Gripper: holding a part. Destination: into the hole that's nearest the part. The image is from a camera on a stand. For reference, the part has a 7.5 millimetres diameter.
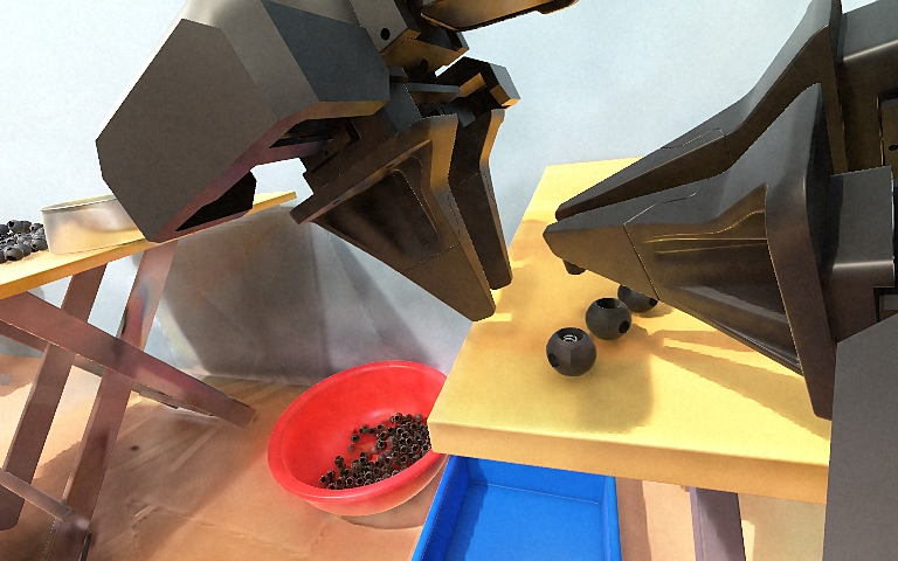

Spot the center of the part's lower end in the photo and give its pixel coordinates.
(577, 268)

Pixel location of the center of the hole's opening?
(570, 334)

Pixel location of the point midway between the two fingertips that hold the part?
(555, 234)

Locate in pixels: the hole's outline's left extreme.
(557, 334)

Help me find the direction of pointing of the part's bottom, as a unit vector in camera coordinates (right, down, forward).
[0.45, 0.68, 0.57]

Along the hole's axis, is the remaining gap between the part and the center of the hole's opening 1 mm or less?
No

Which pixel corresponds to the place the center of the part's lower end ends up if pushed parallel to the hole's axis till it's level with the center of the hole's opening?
(578, 323)

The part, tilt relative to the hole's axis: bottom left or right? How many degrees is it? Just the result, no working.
Right, 14°

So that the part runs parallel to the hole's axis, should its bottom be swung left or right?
Left

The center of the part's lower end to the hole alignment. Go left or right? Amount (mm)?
Left, 2.8 mm

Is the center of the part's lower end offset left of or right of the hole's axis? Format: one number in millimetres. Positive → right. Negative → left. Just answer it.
+2.8

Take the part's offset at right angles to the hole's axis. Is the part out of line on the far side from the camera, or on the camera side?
On the far side from the camera, 8.1 mm.

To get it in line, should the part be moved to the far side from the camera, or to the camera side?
To the camera side, 8.1 mm.

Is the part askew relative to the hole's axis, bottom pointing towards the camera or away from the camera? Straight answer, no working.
Away

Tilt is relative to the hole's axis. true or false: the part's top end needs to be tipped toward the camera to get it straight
false

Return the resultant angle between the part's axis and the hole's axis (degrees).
25°
